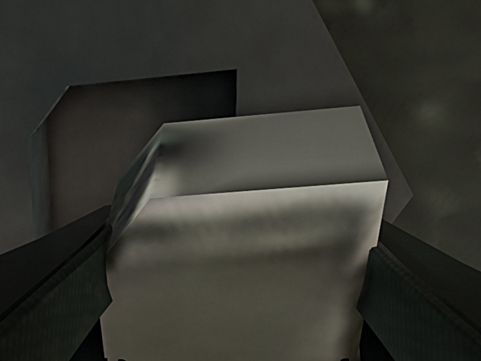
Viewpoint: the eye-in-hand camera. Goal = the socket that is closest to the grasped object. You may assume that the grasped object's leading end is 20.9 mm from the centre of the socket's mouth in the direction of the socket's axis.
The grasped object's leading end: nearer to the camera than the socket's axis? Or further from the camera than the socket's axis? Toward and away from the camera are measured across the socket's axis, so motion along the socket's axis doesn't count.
nearer

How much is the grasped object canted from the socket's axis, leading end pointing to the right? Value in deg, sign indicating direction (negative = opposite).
-2

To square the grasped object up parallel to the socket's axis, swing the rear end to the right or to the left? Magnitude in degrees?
left, 2°

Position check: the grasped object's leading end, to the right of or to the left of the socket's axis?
right

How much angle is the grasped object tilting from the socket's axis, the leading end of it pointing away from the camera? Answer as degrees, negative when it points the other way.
-8

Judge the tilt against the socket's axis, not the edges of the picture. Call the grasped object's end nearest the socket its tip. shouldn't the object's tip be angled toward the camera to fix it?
no

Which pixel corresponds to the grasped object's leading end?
(230, 230)

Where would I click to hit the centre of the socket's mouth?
(130, 189)

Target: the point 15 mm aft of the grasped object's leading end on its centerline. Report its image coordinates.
(230, 294)

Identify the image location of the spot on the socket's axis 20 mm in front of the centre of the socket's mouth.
(113, 238)

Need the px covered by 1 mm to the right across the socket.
5.7

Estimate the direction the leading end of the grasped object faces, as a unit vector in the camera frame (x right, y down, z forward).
[0.09, -0.47, 0.88]

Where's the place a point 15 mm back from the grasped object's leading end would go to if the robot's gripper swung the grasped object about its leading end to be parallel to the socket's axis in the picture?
(230, 279)

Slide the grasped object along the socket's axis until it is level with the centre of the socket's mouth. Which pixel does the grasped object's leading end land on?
(231, 179)
